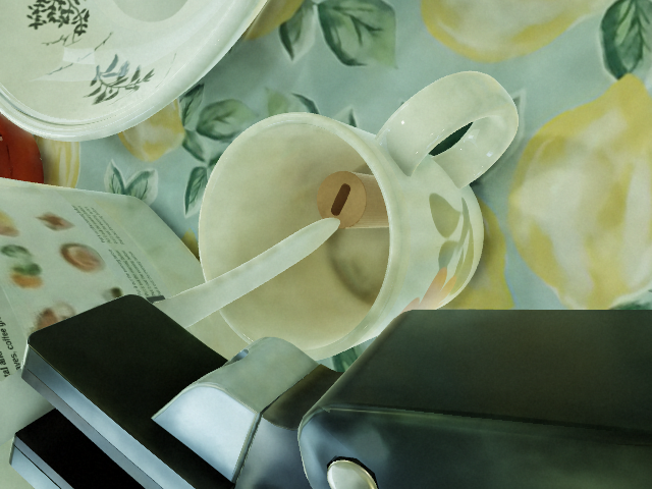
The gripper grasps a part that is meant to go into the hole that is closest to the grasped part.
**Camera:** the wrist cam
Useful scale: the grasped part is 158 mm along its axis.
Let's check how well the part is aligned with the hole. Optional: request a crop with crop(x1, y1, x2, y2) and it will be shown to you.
crop(260, 140, 410, 290)
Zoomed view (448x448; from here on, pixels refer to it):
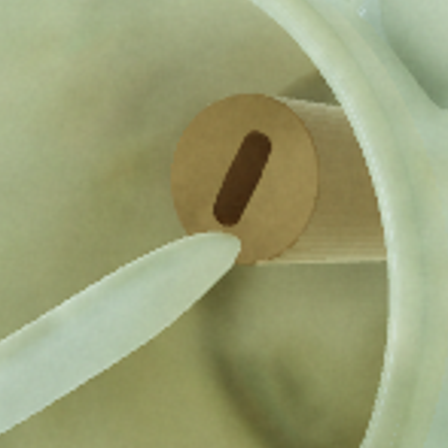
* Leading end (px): (234, 247)
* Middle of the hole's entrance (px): (241, 179)
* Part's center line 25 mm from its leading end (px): (152, 294)
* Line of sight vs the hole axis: 30°
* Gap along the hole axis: 0.87 cm
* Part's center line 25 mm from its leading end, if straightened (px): (123, 248)
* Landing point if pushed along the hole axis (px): (267, 246)
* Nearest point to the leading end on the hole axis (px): (208, 177)
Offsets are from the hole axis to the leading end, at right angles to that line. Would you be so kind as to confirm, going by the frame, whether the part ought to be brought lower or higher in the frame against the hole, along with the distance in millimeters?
Higher, 9.1 mm
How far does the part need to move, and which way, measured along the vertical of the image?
9.1 mm toward the top
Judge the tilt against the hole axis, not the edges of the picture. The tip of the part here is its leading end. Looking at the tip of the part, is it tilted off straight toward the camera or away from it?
Away
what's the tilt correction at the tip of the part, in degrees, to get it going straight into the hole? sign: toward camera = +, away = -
+8°
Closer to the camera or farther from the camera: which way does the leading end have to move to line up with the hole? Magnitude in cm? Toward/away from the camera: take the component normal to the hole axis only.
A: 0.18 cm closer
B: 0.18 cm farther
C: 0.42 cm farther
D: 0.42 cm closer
C
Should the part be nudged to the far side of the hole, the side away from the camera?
Yes
